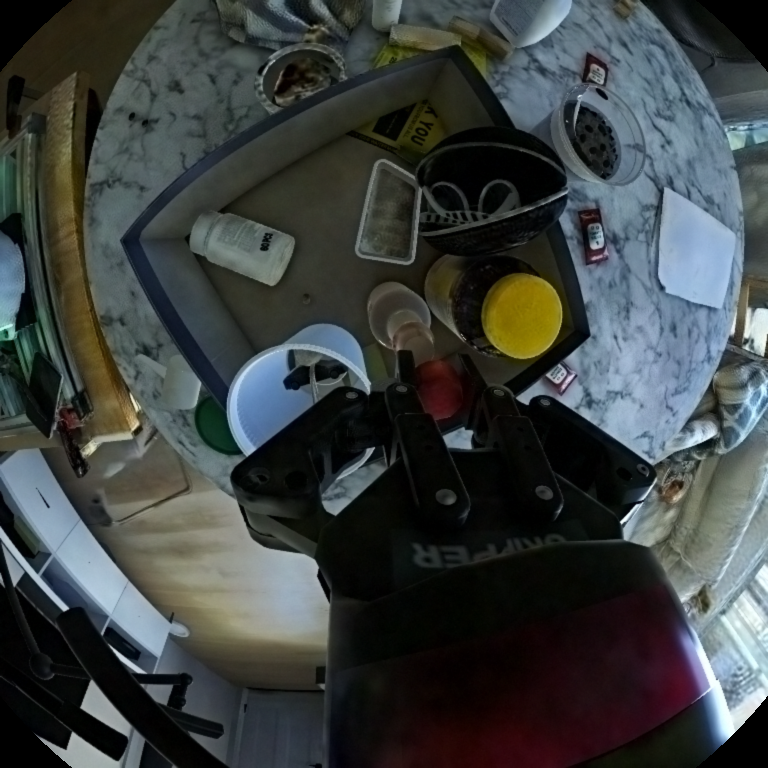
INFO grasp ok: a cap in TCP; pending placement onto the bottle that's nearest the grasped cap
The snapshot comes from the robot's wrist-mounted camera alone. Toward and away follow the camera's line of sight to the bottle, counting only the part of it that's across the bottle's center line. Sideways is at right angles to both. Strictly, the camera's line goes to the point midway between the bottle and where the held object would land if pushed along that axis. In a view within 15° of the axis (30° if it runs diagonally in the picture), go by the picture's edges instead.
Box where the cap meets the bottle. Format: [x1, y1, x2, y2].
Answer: [340, 320, 470, 450]
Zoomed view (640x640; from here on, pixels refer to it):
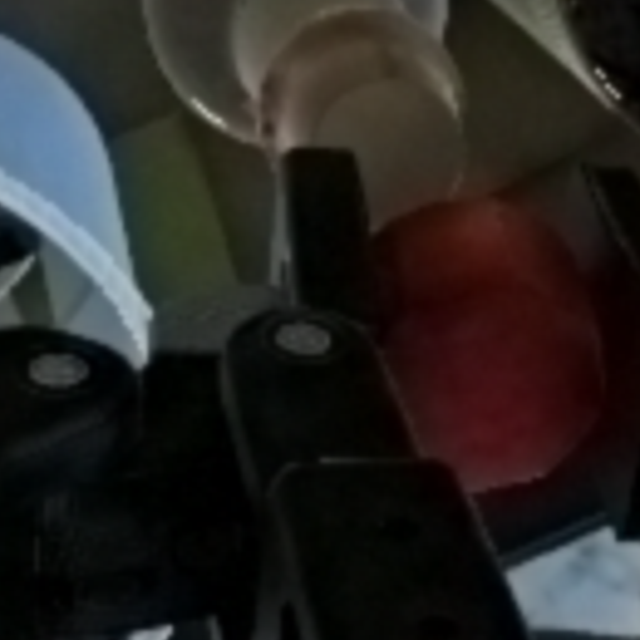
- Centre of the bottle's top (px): (387, 155)
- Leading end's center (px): (459, 303)
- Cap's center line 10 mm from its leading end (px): (473, 365)
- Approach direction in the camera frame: [-0.07, -0.37, 0.92]
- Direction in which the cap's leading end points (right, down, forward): [-0.02, -0.58, 0.81]
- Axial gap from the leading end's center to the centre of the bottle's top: 29.8 mm
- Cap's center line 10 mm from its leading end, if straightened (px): (481, 343)
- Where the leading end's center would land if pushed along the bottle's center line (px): (407, 207)
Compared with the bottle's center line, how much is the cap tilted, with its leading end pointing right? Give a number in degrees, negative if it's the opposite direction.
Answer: 9
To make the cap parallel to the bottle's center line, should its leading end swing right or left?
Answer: Left
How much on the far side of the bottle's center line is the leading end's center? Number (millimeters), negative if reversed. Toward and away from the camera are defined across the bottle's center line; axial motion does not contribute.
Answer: 6.7
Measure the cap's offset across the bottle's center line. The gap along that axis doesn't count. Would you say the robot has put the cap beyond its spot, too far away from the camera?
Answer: Yes
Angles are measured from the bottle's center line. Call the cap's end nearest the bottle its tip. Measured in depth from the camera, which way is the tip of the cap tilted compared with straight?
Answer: Toward the camera
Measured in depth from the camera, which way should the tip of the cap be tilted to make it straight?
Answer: Away from the camera
